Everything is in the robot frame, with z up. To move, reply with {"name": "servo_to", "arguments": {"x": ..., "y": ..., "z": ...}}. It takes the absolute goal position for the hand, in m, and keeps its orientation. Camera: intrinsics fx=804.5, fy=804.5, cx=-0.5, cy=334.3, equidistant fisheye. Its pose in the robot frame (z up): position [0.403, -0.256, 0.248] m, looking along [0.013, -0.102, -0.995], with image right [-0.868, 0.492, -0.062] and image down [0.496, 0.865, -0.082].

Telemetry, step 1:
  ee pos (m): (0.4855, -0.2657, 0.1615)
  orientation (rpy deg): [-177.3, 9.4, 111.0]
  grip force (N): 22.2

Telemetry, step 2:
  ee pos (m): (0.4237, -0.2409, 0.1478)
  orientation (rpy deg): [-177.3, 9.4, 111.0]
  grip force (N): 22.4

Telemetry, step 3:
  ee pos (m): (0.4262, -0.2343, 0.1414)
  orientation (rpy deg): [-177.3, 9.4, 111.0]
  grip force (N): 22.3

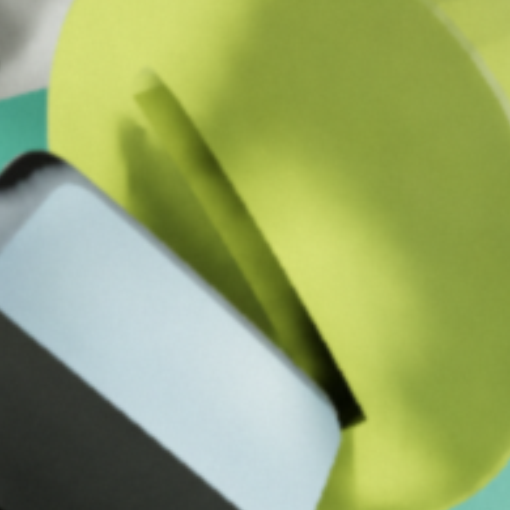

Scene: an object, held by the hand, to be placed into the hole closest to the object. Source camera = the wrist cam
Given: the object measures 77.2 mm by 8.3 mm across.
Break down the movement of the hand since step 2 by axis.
(0.0025, 0.0066, -0.0064)
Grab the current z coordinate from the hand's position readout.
0.1414
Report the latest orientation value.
[-177.3, 9.4, 111.0]
